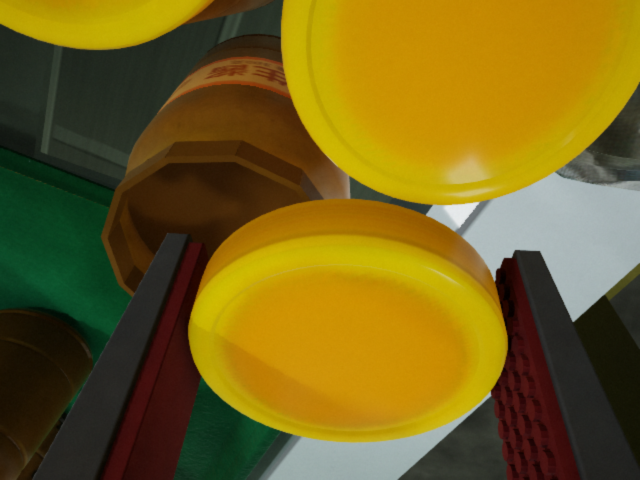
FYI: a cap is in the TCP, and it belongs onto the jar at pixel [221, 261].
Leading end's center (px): (345, 319)
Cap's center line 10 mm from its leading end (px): (344, 360)
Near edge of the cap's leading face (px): (381, 201)
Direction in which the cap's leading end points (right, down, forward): [0.07, -0.63, 0.77]
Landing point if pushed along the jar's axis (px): (345, 277)
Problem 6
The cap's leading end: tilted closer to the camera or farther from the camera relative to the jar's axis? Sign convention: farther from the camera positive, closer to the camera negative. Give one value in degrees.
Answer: -3.9
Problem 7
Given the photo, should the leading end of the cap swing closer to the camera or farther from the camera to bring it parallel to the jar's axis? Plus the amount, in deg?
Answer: 3.9 deg farther
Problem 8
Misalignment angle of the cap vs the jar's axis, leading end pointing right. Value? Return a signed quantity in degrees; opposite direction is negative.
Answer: +0.7
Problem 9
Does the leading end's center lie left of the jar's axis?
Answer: No
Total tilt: 3.9 deg
